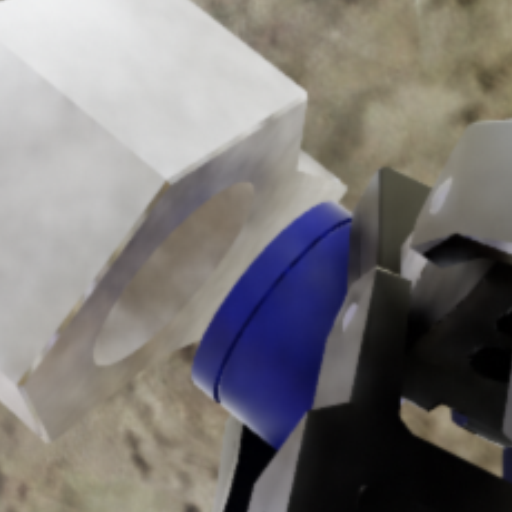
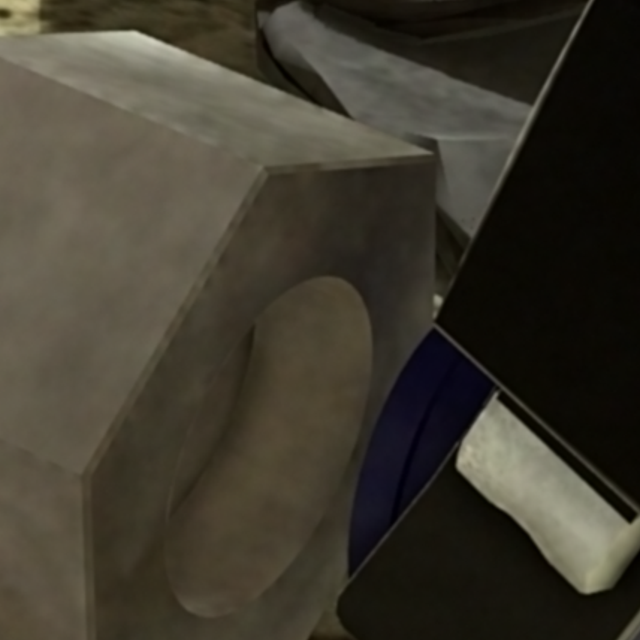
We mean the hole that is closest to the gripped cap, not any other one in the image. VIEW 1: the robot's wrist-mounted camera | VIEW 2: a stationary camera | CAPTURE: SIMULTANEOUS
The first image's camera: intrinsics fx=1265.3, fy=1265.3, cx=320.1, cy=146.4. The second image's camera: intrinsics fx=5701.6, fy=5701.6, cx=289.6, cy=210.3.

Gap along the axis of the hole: 13.0 mm
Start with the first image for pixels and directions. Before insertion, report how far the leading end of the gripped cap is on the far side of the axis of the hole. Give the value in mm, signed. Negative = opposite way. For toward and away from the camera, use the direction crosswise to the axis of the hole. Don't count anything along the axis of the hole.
-4.2
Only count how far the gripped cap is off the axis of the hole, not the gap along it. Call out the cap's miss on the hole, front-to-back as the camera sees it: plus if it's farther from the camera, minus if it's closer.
-4.2 mm
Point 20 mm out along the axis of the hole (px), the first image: (282, 364)
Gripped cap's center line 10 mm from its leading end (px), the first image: (325, 338)
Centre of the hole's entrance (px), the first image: (177, 274)
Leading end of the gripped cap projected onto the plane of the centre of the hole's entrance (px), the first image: (199, 235)
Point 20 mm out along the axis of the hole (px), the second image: (453, 528)
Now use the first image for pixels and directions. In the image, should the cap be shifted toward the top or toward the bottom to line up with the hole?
Toward the bottom
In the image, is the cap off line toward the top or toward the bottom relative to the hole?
Toward the top
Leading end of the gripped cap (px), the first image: (269, 294)
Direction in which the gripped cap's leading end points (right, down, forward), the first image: [-0.77, -0.56, 0.30]
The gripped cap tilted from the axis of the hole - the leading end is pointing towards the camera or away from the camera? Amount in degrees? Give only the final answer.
Away, 5°
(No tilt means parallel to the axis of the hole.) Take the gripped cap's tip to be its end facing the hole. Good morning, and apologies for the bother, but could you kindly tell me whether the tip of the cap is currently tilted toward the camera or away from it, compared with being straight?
Away
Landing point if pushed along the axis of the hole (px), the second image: (315, 416)
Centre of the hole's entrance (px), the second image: (270, 447)
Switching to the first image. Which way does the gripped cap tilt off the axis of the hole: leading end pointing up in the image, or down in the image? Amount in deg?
Down, 2°
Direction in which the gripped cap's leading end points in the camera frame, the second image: [-0.87, -0.27, 0.42]
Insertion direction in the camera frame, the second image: [-0.82, -0.35, 0.45]
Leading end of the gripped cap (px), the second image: (432, 468)
